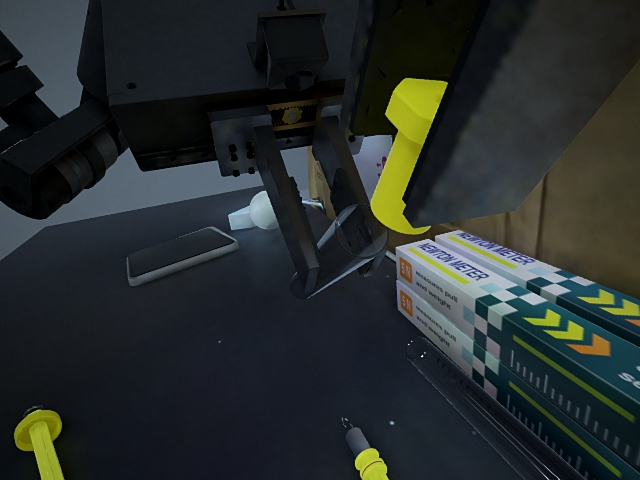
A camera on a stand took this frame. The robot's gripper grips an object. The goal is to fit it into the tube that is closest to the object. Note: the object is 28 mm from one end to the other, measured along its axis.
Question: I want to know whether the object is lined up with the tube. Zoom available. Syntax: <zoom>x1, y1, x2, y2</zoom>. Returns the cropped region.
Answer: <zoom>320, 160, 460, 300</zoom>
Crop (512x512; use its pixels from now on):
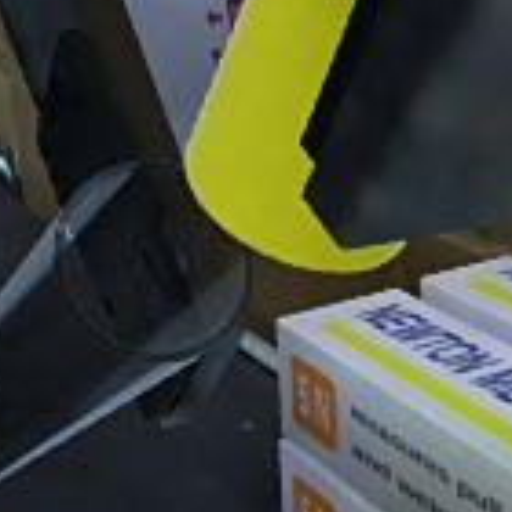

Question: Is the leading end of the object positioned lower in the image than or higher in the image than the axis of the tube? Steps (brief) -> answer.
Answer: Leading end at (295, 192), tube at (156, 259)
Gap along the axis ≈ 28.3 mm
Pushed straight in, it lands at (168, 294)
Its miss has a component of 35.1 px down in the image
Scale that way ≈ 10.83 px/mm
Offset = 35.1 / 10.83 = 3.2 mm
Answer: lower

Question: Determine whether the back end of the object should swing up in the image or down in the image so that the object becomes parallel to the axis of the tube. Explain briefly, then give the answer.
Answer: Leading end at (295, 192)
10 mm back along its center line: (353, 74)
If it were straight, that would be at (360, 140)
The difference has a component of 75.3 px up in the image
At about 15.07 px/mm, that's 75.3 / 15.07 = 5.0 mm
Its back end leans asin(5.0 / 10) = 30° that way, so its leading end points down in the image
Answer: down

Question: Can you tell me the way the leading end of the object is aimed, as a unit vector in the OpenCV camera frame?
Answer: [-0.21, 0.69, 0.69]

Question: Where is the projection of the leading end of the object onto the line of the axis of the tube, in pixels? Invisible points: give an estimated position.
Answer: (278, 147)
